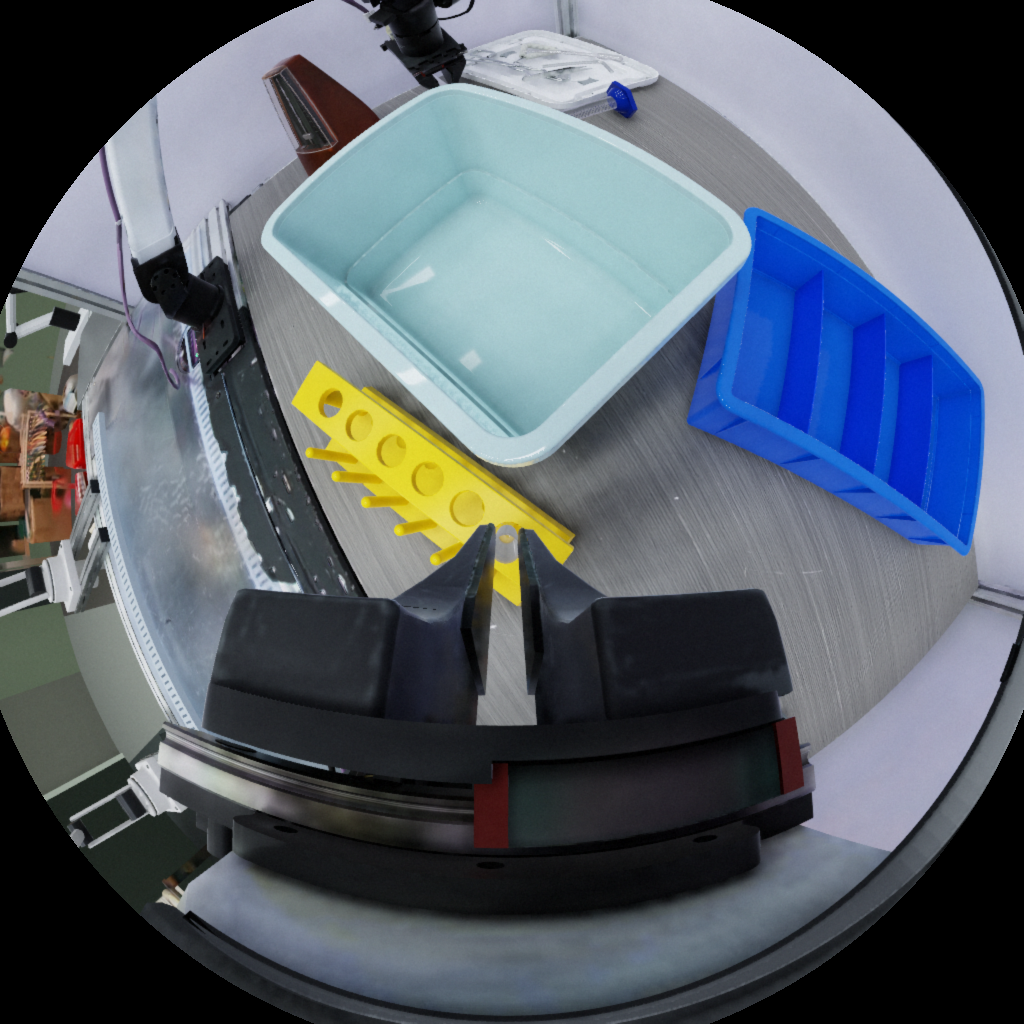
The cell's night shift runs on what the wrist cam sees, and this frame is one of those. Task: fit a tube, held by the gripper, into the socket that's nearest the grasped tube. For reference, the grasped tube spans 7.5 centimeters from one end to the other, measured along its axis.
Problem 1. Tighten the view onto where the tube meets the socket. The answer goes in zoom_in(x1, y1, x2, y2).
zoom_in(470, 480, 570, 580)
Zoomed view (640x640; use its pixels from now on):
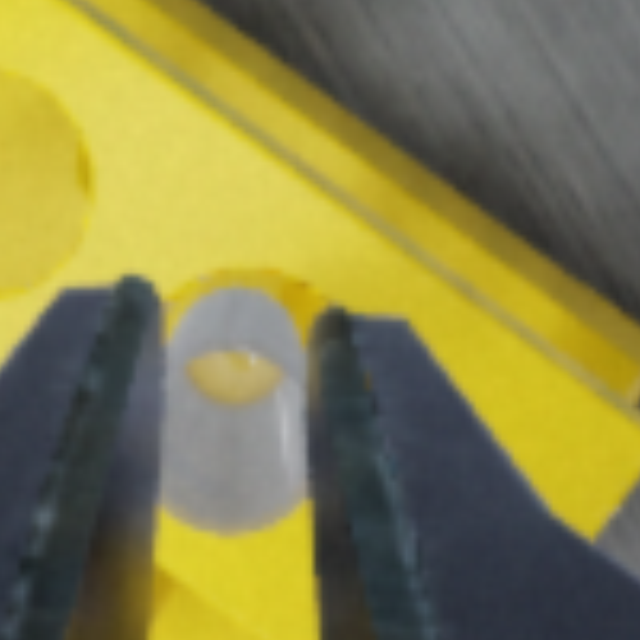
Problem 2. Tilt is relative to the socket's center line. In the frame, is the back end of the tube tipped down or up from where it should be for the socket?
up
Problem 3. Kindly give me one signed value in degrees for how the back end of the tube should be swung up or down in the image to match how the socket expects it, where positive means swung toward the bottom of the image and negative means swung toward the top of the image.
+2°
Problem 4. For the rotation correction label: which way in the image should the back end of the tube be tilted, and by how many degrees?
Left, 8°
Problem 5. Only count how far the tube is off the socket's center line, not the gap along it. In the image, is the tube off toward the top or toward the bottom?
Top
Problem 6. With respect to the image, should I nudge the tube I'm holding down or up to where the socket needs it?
down
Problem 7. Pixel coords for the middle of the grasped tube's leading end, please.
[236, 346]
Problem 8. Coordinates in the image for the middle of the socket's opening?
[247, 385]
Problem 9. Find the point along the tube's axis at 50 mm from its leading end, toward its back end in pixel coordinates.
[232, 398]
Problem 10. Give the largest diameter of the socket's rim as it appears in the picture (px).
232 px
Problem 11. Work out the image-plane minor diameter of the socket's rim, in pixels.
226 px
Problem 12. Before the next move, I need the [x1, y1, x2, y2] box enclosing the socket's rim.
[133, 270, 362, 499]
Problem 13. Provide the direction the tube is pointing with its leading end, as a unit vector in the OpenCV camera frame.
[-0.01, -0.02, 1.00]
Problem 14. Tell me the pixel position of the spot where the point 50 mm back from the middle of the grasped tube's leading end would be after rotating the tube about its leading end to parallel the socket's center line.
[129, 417]
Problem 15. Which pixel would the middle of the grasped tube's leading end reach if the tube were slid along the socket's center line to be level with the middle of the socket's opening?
[245, 340]
